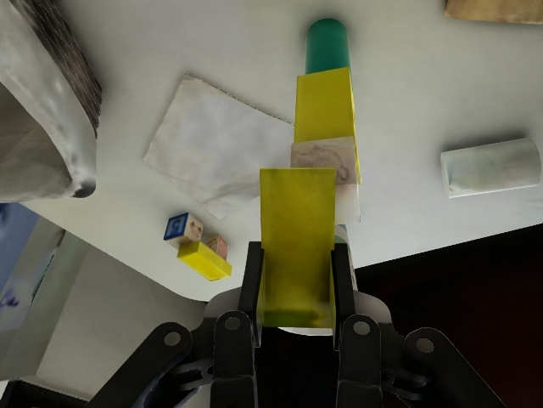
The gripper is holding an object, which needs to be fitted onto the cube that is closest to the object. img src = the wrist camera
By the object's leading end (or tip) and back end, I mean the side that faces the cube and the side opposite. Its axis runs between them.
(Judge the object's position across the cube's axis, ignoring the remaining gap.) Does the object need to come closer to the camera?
Yes.
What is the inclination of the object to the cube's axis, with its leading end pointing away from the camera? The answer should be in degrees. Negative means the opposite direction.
+14
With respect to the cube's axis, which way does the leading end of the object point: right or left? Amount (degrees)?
Left, 1°
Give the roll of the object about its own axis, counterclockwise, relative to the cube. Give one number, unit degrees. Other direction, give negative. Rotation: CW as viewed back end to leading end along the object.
-9
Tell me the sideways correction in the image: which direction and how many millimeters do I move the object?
Right, 12.1 mm
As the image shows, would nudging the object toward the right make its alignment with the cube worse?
No
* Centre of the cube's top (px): (326, 207)
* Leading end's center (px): (298, 227)
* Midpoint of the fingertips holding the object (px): (298, 256)
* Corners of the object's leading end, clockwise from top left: (259, 168), (335, 167), (329, 275), (268, 274)
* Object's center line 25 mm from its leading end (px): (297, 270)
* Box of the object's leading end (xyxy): [259, 167, 335, 275]
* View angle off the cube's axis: 52°
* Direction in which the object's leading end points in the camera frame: [0.07, -0.61, 0.79]
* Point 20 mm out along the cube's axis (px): (326, 246)
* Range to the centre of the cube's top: 18.1 cm
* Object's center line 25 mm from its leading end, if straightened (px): (296, 279)
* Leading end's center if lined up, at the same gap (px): (326, 225)
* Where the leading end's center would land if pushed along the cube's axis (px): (298, 209)
